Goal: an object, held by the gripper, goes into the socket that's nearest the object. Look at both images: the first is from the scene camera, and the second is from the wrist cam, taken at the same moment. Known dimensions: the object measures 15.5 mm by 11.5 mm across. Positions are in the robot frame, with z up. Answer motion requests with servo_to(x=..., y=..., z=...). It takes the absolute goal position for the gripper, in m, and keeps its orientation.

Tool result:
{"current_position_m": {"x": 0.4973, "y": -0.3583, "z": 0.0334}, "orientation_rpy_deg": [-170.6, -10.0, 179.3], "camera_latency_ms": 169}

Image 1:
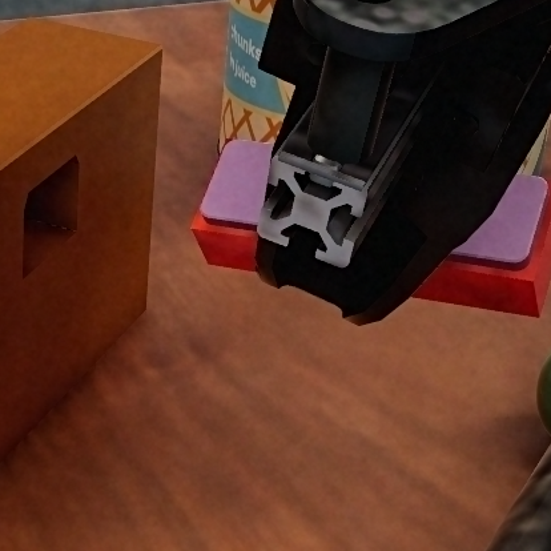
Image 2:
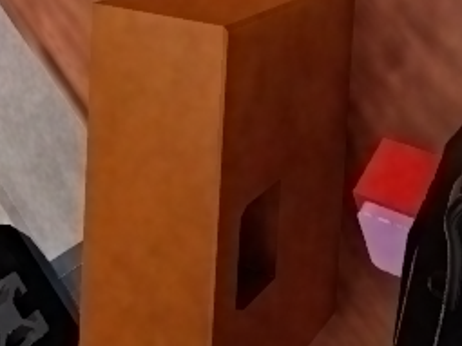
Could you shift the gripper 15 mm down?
servo_to(x=0.4973, y=-0.3583, z=0.0184)
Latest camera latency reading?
169 ms
